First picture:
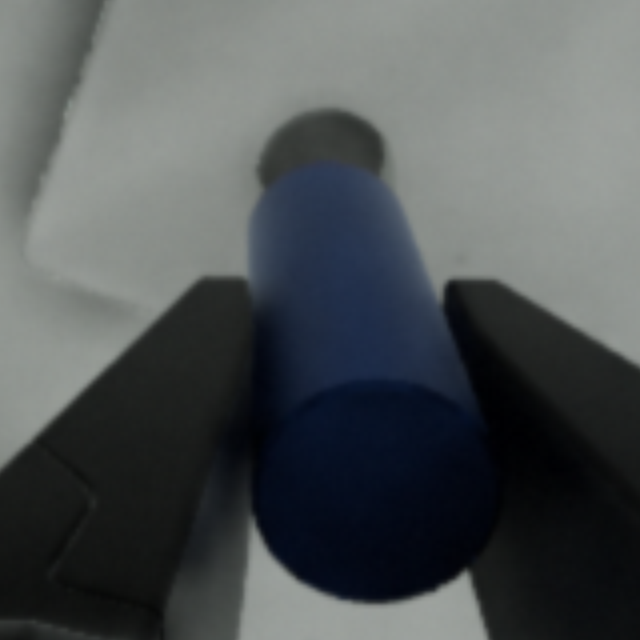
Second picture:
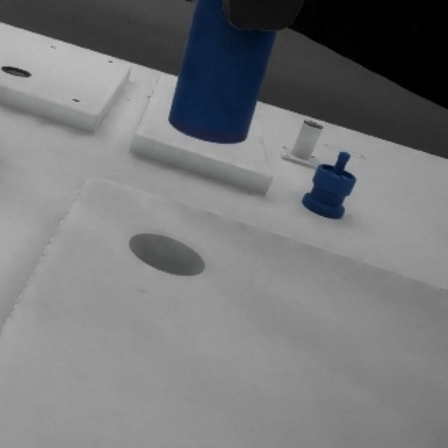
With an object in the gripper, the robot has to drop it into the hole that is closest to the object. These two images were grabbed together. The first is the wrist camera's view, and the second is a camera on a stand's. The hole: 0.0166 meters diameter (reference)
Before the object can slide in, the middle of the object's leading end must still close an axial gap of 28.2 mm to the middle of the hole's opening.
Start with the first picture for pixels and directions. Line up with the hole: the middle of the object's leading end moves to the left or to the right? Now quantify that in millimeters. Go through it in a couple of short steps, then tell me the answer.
Leading end at (327, 237), hole at (326, 178)
Gap along the axis ≈ 28.2 mm
Pushed straight in, it lands at (311, 180)
Its miss has a component of 14.2 px to the left
Scale that way ≈ 8.31 px/mm
Offset = 14.2 / 8.31 = 1.7 mm
Answer: Right, 1.7 mm
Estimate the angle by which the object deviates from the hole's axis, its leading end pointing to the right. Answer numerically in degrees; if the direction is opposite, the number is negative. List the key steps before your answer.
Leading end at (327, 237)
30 mm back along its center line: (351, 363)
If it were straight, that would be at (353, 332)
The difference has a component of 1.3 px to the left
At about 12.9 px/mm, that's 1.3 / 12.9 = 0.1 mm
Its rear end leans asin(0.1 / 30) = 0° that way
Answer: 0
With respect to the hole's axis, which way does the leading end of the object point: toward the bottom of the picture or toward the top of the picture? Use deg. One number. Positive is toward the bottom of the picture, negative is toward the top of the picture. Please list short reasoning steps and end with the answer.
Leading end at (327, 237)
30 mm back along its center line: (351, 363)
If it were straight, that would be at (353, 332)
The difference has a component of 31.4 px toward the bottom of the picture
At about 12.3 px/mm, that's 31.4 / 12.3 = 2.6 mm
Its rear end leans asin(2.6 / 30) = 5° that way, so its leading end points toward the top of the picture
Answer: -5
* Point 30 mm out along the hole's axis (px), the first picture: (346, 239)
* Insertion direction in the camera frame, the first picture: [0.03, -0.19, 0.98]
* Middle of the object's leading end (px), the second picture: (206, 130)
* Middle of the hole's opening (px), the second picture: (167, 253)
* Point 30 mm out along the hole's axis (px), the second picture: (213, 125)
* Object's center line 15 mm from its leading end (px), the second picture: (225, 58)
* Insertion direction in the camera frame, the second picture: [-0.26, 0.90, 0.34]
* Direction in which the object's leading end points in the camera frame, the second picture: [-0.18, 0.92, 0.36]
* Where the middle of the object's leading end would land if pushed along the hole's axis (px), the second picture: (163, 249)
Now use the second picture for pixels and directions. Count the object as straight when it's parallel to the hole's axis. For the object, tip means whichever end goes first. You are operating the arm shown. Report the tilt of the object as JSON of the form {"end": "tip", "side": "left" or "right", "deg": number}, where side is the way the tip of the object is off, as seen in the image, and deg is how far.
{"end": "tip", "side": "right", "deg": 4}
